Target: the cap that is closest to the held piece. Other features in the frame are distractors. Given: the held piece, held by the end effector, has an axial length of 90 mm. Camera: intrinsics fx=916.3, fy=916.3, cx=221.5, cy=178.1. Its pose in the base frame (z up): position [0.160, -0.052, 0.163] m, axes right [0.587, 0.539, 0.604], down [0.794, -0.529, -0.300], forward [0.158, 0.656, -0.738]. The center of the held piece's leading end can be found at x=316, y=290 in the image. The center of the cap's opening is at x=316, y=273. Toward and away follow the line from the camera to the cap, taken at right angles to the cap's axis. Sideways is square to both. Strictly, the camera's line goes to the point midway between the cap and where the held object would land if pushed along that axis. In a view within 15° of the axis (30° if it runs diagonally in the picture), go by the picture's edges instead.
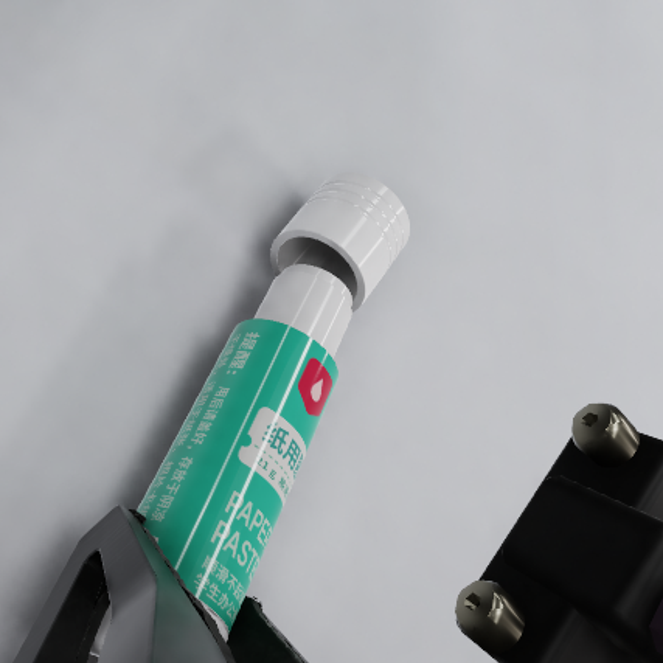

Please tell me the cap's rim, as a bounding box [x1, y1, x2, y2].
[277, 237, 356, 309]
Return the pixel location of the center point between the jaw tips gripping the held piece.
x=168, y=577
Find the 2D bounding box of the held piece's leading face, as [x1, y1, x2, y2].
[281, 263, 352, 315]
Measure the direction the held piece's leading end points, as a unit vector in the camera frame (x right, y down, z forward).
[0.42, -0.67, 0.61]
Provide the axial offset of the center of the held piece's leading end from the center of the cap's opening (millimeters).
3.5 mm
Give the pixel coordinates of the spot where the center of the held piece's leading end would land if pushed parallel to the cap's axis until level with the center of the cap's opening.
x=323, y=281
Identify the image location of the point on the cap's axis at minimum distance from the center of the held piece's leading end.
x=309, y=282
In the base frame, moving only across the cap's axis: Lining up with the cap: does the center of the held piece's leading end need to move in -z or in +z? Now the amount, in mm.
-z, 0.5 mm
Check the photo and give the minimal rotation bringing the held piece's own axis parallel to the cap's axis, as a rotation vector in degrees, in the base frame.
[-1, 0, -11]
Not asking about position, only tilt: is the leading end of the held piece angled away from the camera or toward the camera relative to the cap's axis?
toward
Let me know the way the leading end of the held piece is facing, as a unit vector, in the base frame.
[-0.19, 0.98, 0.01]
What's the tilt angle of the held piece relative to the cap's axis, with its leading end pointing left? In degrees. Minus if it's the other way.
10
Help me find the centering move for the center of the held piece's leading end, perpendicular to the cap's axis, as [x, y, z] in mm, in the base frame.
[-2.3, 0.0, -0.5]
